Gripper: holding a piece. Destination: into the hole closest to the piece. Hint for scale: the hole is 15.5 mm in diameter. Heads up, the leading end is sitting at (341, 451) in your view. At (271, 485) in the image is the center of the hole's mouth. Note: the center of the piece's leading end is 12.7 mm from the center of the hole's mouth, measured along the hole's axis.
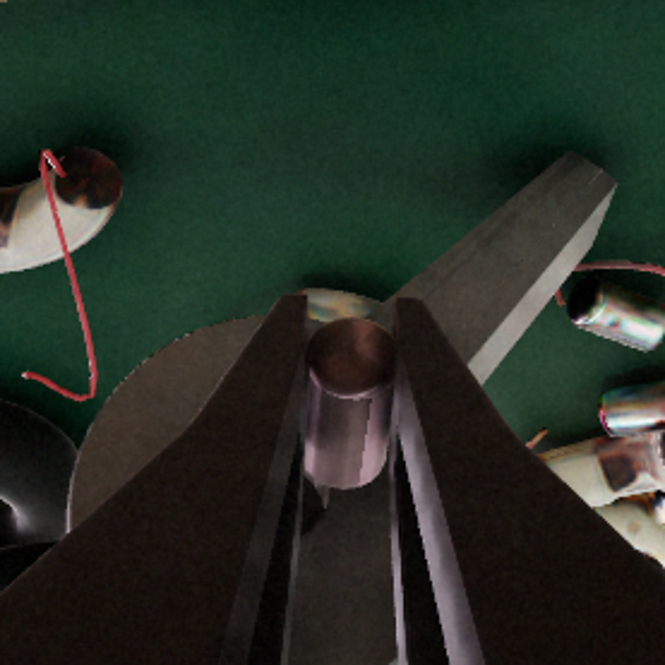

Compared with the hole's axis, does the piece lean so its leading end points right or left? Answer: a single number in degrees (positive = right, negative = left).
-0.3
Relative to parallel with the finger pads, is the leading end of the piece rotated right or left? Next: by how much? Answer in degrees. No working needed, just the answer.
left, 3.4°
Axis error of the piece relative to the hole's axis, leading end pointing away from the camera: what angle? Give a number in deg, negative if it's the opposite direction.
-10.0
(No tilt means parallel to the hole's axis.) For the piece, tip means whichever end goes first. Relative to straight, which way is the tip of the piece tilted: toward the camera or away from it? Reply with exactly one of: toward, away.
toward
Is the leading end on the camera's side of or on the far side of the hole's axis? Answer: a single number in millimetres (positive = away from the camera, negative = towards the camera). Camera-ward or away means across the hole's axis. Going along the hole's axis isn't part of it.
-0.5
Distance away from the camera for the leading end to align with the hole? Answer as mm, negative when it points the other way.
+0.5
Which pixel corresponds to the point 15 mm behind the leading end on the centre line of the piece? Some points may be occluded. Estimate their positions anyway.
(351, 372)
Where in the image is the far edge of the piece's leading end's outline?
(343, 414)
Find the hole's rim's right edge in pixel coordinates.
(330, 489)
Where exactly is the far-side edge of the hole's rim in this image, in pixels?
(277, 429)
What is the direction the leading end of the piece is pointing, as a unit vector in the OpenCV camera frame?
[-0.08, 0.81, 0.58]
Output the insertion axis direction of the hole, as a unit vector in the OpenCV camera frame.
[-0.07, 0.70, 0.71]
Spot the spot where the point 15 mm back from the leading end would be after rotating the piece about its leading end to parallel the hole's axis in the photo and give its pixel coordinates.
(350, 392)
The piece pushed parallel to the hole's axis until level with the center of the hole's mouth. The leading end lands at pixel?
(335, 494)
